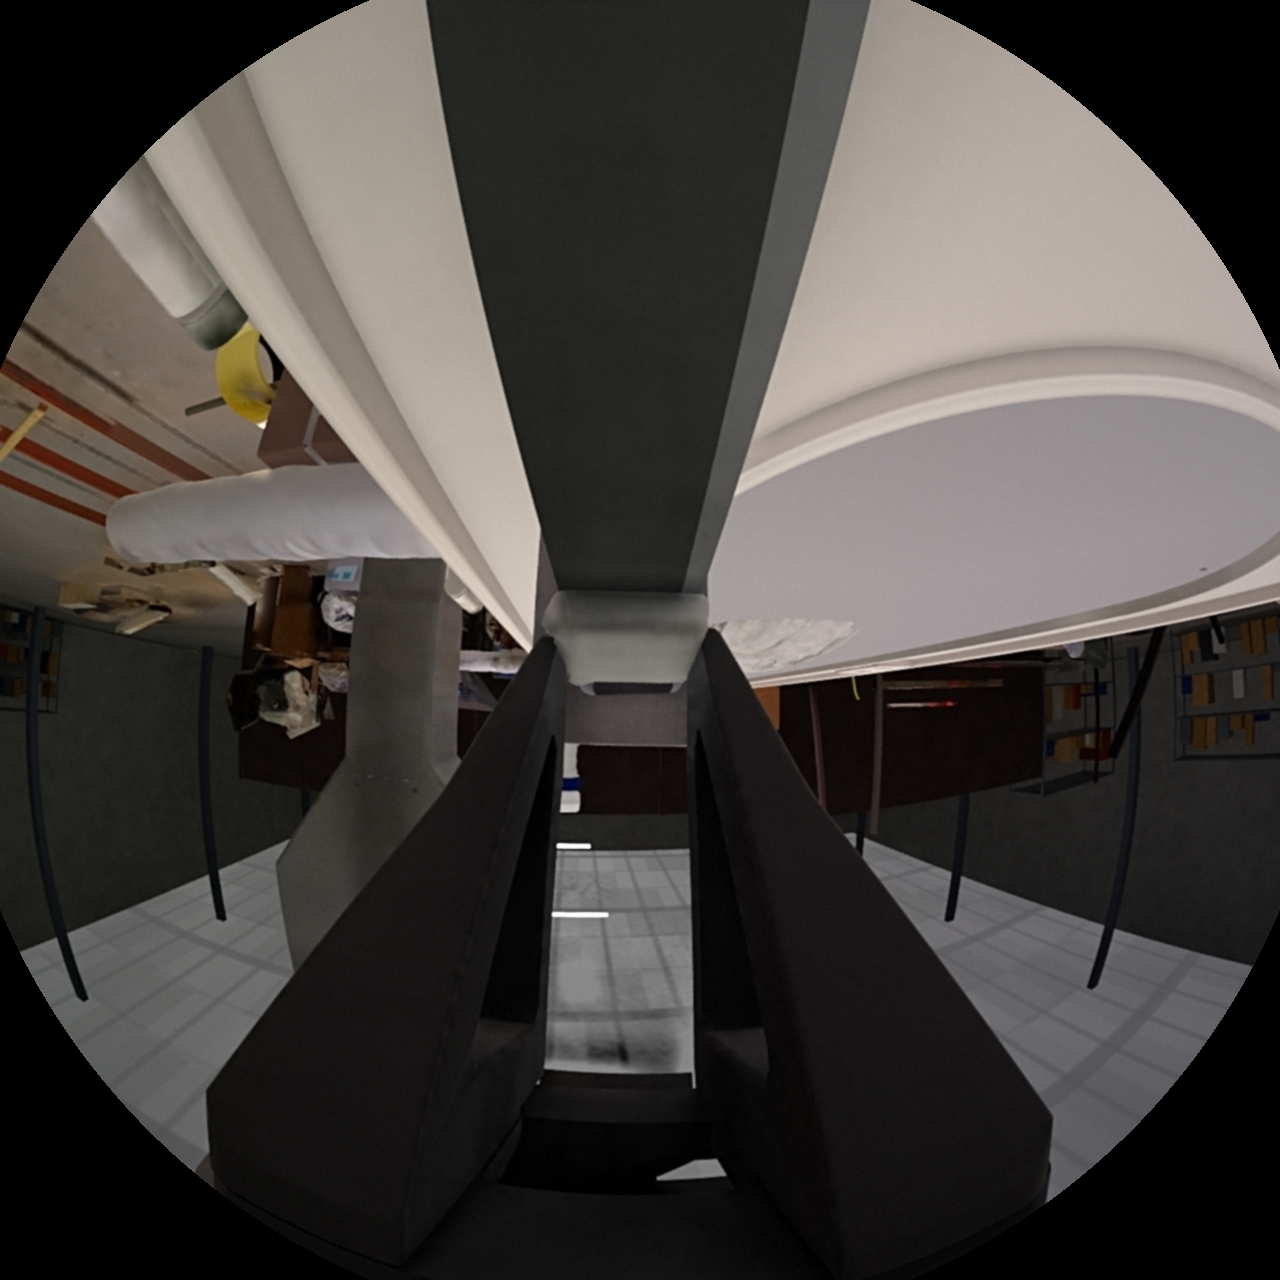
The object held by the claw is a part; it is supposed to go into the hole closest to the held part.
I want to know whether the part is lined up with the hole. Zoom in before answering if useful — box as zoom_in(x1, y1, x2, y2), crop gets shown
zoom_in(370, 250, 1030, 910)
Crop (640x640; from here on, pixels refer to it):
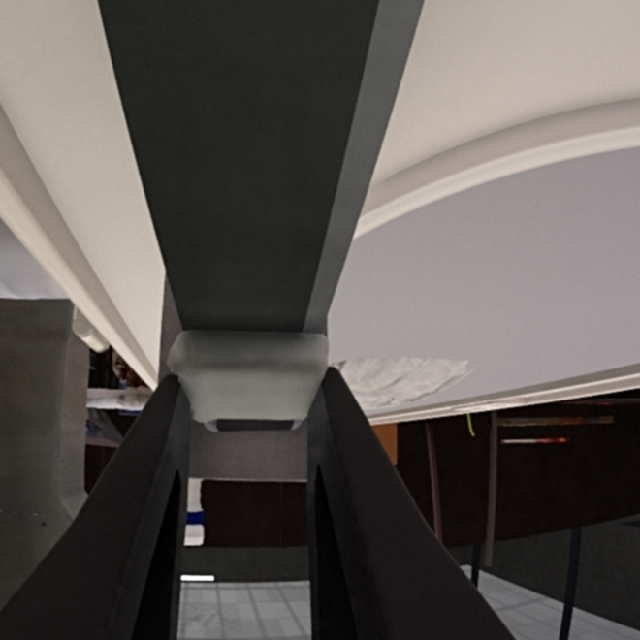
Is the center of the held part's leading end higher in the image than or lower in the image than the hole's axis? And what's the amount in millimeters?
Lower, 0.3 mm
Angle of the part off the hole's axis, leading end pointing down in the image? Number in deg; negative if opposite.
11.8
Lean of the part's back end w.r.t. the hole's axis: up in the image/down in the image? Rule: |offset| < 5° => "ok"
Up
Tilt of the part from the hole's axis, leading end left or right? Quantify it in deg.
Left, 1.4°
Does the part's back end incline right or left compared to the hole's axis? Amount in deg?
Right, 1.4°
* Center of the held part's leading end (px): [251, 408]
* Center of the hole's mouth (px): [253, 414]
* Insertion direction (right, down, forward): [0.00, 0.14, 0.99]
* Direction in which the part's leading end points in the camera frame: [-0.03, 0.34, 0.94]
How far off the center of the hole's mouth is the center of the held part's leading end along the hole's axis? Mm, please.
Hard to tell from nearly end-on: about 19 to 31 mm. A look from the side would help.
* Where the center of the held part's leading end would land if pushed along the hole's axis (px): [252, 415]
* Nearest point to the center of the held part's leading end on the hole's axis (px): [251, 406]
